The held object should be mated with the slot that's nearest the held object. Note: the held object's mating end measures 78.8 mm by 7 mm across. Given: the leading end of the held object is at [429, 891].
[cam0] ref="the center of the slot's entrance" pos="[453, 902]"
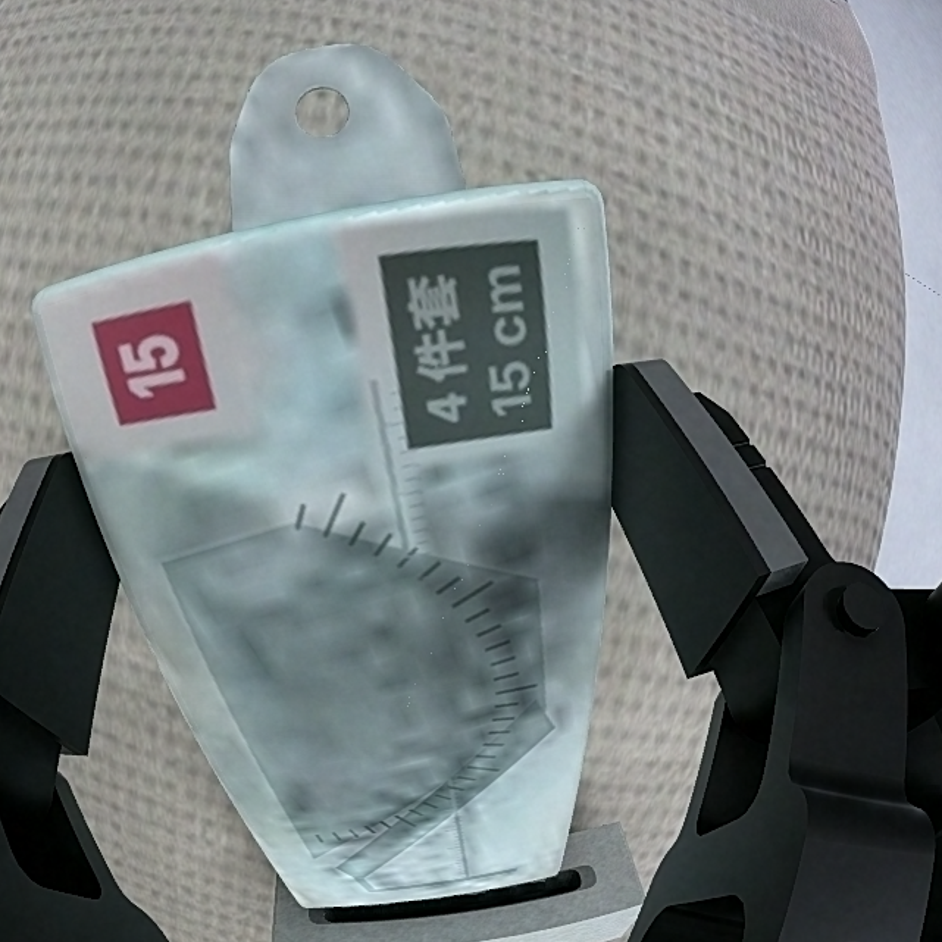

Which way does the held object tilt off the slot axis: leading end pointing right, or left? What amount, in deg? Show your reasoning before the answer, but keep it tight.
Leading end at [429, 891]
50 mm back along its center line: [416, 817]
If it were straight, that would be at [415, 823]
The difference has a component of 1.4 px right
At about 4.29 px/mm, that's 1.4 / 4.29 = 0.3 mm
Its back end leans asin(0.3 / 50) = 0° that way
Final answer: 0°
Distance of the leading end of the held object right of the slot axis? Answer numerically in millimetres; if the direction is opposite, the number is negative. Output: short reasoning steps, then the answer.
Leading end at [429, 891], slot at [453, 902]
Gap along the axis ≈ 5.4 mm
Pushed straight in, it lands at [430, 896]
Its miss has a component of 21.2 px left
Scale that way ≈ 3.29 px/mm
Offset = 21.2 / 3.29 = 6.4 mm
Final answer: -6.4
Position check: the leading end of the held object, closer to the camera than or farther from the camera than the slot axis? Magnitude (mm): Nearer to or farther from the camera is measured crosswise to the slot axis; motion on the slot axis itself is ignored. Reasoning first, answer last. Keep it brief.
Leading end at [429, 891], slot at [453, 902]
Gap along the axis ≈ 5.4 mm
Pushed straight in, it lands at [430, 896]
Its miss has a component of 9.3 px farther from the camera
Scale that way ≈ 2.78 px/mm
Offset = 9.3 / 2.78 = 3.3 mm
Final answer: 3.3 mm farther
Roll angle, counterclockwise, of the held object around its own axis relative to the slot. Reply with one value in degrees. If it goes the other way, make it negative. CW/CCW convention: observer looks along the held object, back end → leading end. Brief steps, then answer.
Across its leading end, its midline runs from [301, 900] to [556, 867]
Matched to the slot, that would run from [302, 898] to [557, 869]
So it's rolled about 1° counterclockwise
Final answer: 1
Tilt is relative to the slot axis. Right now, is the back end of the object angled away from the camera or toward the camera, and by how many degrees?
Away from the camera, 2 degrees
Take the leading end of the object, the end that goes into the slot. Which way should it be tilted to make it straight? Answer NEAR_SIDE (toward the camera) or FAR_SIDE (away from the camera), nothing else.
FAR_SIDE
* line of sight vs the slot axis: 19°
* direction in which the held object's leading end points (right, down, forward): [0.14, 0.91, 0.38]
